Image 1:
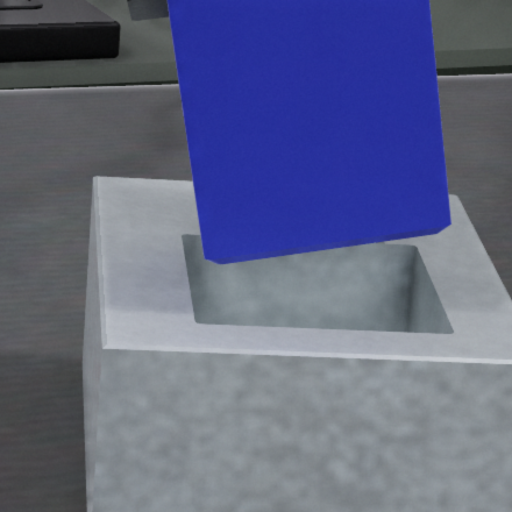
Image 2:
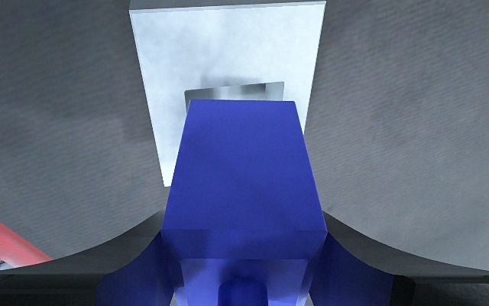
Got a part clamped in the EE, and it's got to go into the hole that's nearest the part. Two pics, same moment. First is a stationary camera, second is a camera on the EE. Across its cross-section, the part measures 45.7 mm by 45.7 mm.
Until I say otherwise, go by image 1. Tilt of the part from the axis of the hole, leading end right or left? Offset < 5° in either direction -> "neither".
Right

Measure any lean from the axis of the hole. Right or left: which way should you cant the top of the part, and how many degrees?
Right, 11.6 degrees

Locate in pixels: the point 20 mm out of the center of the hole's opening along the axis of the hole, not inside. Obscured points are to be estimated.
(321, 183)

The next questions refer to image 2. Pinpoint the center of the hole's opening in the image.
(235, 127)

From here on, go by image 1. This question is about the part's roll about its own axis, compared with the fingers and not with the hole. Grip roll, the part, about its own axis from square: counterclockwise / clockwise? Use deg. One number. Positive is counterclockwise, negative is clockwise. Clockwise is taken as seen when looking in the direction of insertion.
0.0

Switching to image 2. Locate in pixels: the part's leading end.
(241, 139)

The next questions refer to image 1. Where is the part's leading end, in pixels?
(317, 211)

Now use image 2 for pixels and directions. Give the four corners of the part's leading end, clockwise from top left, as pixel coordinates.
(191, 97), (293, 99), (283, 173), (197, 172)

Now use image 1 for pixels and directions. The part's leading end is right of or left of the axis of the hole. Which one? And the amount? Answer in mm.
0 mm

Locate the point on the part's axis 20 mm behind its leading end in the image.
(305, 112)

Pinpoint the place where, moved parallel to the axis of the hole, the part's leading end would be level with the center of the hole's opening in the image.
(311, 277)

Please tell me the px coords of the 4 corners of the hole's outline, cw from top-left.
(181, 233), (416, 245), (455, 334), (195, 323)

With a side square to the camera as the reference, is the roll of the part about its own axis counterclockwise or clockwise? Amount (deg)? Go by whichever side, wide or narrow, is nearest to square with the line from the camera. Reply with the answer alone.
3.3° counterclockwise

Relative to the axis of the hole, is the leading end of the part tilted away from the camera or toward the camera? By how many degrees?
1.6° away

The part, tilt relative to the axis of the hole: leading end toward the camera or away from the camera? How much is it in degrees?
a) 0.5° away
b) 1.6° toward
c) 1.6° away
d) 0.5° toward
c

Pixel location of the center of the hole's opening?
(312, 282)

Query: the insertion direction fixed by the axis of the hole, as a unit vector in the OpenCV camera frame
[-0.11, 0.93, 0.34]

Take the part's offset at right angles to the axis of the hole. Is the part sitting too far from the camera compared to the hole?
Yes

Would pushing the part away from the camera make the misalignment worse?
Yes

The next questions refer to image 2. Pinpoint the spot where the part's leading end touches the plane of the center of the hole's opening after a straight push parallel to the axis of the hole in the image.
(236, 123)

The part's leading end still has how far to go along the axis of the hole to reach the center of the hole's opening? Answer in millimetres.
13 mm

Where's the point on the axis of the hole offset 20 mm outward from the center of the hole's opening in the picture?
(244, 152)

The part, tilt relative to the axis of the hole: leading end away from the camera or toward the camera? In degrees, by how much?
3.2° away

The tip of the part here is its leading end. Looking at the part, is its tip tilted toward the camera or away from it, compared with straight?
away

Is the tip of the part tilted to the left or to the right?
The tip is tilted to the right.

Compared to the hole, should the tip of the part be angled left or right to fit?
Left.
